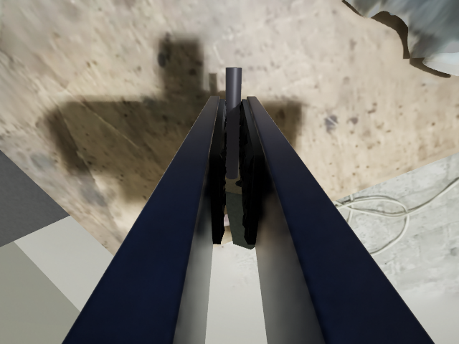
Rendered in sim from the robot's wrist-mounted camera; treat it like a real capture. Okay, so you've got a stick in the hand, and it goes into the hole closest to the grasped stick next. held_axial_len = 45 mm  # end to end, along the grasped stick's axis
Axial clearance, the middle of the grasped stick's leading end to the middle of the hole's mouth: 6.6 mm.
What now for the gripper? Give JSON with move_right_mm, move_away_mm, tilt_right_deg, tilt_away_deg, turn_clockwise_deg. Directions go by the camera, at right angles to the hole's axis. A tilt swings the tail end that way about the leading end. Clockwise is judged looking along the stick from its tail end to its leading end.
{"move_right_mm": 4.2, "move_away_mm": 3.8, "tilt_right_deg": -9, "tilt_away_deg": 1, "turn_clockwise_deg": 0}
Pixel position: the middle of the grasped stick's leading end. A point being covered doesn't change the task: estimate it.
(231, 176)
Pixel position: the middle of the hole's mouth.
(241, 182)
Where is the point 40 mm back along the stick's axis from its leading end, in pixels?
(233, 82)
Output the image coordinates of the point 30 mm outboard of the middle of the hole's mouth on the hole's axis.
(233, 123)
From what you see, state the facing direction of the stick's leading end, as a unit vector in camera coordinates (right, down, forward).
[-0.01, 0.88, 0.47]
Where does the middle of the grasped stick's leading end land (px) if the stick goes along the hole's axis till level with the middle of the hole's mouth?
(233, 188)
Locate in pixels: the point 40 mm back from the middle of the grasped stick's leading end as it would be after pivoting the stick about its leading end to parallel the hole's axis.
(217, 83)
